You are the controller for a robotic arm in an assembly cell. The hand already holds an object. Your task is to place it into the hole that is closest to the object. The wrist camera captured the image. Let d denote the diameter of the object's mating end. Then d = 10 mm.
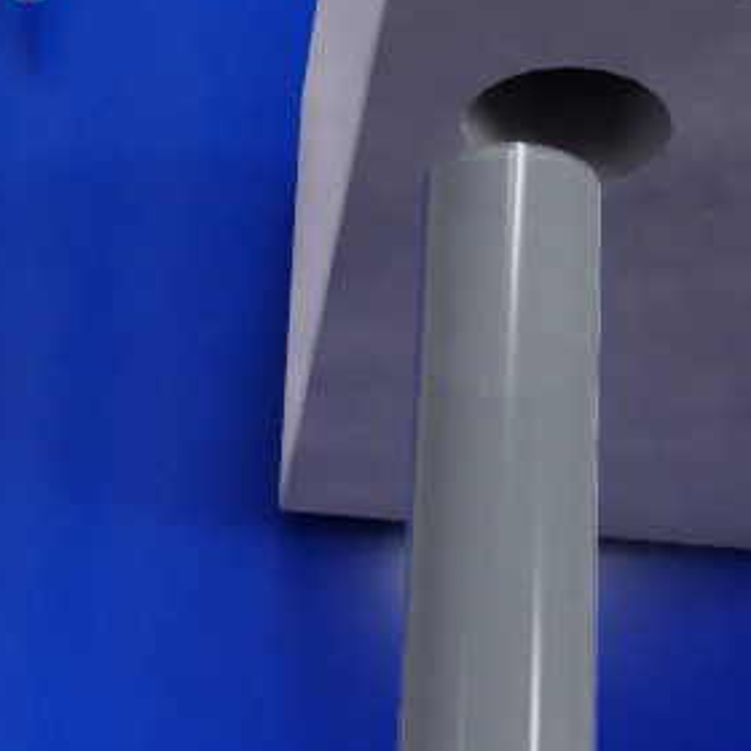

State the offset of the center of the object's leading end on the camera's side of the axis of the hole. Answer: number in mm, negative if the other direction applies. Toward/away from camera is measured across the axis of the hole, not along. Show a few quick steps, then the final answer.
Leading end at (511, 186), hole at (567, 128)
Gap along the axis ≈ 3.4 mm
Pushed straight in, it lands at (512, 133)
Its miss has a component of 5.3 px away from the camera
Scale that way ≈ 10.0 px/mm
Offset = 5.3 / 10.0 = 0.5 mm
Answer: -0.5

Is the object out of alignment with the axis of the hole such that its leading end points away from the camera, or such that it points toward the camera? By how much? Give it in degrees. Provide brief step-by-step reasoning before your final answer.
If it were straight, the object would be seen about 58° from end-on
It's seen about 62° from end-on
Its back end leans 62 - 58 = 4° away from the camera, so its leading end points toward the camera
Answer: Toward, 4°

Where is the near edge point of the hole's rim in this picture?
(569, 66)

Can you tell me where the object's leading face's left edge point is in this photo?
(422, 185)

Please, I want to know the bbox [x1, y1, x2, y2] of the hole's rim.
[462, 67, 671, 185]

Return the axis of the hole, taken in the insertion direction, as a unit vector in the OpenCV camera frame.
[0.02, -0.93, 0.37]

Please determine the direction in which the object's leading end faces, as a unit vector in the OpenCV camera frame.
[0.03, -0.95, 0.31]
